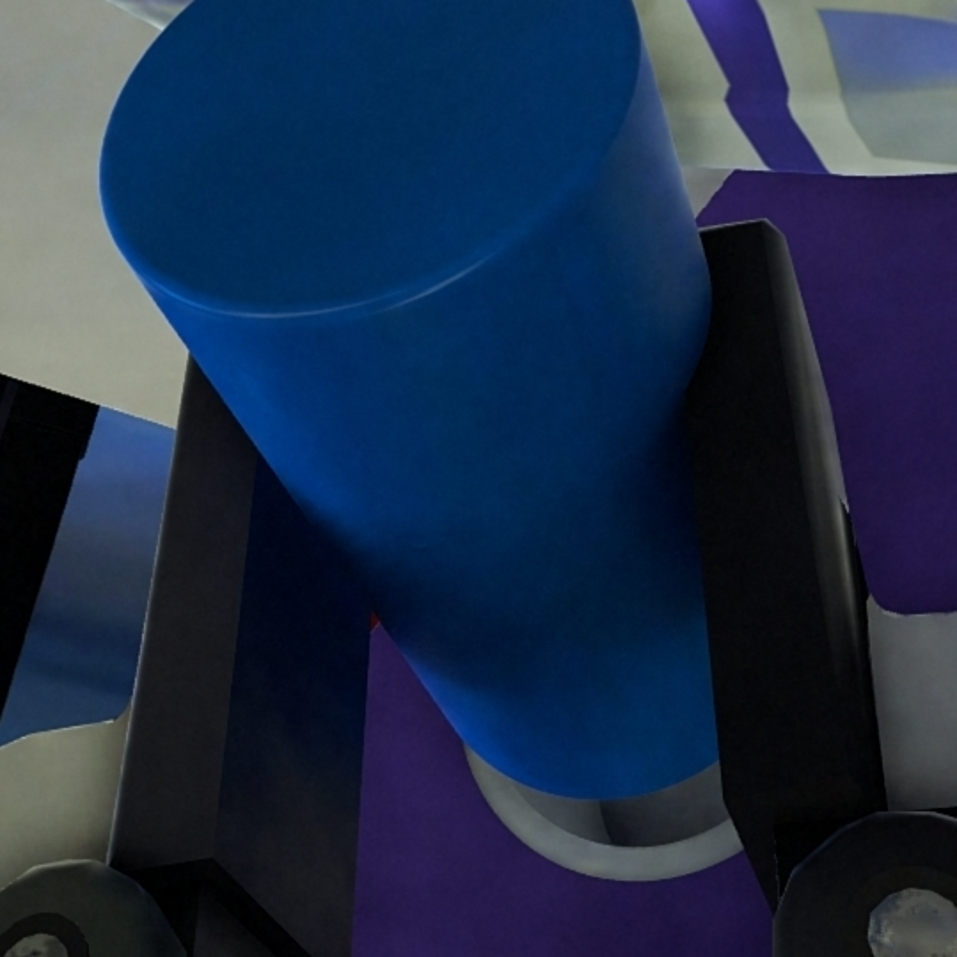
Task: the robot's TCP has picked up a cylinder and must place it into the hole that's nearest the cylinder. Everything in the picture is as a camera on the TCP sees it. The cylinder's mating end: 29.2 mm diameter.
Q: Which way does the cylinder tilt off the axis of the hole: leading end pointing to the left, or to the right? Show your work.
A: Leading end at (608, 620)
50 mm back along its center line: (413, 211)
If it were straight, that would be at (279, 290)
The difference has a component of 132.3 px to the right
At about 16.49 px/mm, that's 132.3 / 16.49 = 8.0 mm
Its rear end leans asin(8.0 / 50) = 9° that way, so its leading end points to the left
Answer: left

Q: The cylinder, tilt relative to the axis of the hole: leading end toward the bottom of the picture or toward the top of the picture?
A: down

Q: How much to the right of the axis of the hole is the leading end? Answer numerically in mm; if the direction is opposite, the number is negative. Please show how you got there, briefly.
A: Leading end at (608, 620), hole at (641, 671)
Gap along the axis ≈ 16.2 mm
Pushed straight in, it lands at (678, 691)
Its miss has a component of 34.2 px to the right
Scale that way ≈ 11.25 px/mm
Offset = 34.2 / 11.25 = 3.0 mm
Answer: +3.0

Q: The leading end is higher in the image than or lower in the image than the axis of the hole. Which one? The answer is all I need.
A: lower

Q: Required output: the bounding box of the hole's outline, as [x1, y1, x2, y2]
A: [485, 513, 812, 846]

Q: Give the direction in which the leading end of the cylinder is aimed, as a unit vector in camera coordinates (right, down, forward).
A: [0.31, 0.60, 0.73]
